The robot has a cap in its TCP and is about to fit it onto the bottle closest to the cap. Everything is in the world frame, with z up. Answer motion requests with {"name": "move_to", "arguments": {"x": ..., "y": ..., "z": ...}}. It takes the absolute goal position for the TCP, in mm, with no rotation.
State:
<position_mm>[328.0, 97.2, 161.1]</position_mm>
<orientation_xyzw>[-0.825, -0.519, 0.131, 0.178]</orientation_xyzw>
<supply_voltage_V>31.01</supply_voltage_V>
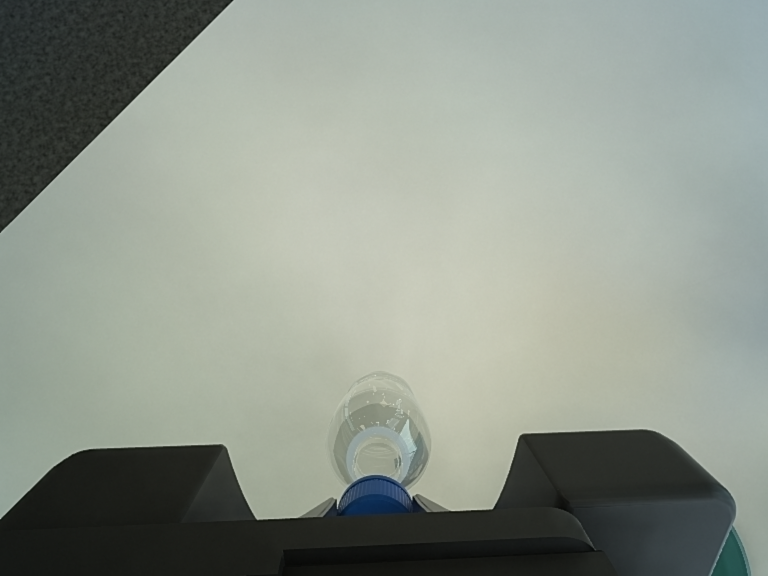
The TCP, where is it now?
[328.0, 97.2, 161.1]
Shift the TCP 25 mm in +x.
{"name": "move_to", "arguments": {"x": 353.0, "y": 97.2, "z": 161.1}}
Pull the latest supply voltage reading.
31.01 V
